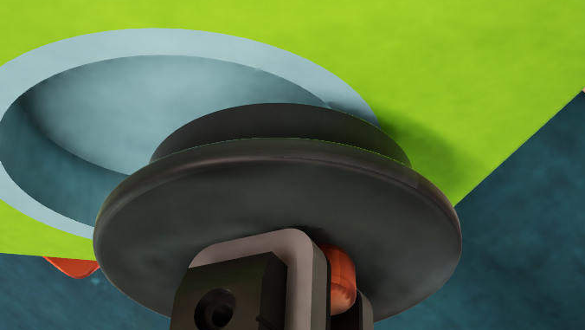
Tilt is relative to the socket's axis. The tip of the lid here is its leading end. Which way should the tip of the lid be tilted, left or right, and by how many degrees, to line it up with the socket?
Left, 3.1 degrees

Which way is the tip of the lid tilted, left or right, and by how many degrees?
Right, 3.1 degrees

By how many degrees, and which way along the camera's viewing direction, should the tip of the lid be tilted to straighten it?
4.9° toward the camera

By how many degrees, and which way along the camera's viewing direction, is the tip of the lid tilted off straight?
4.9° away from the camera

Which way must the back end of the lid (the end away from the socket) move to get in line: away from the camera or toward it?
Away from the camera

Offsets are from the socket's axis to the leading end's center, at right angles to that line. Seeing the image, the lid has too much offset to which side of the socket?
The right
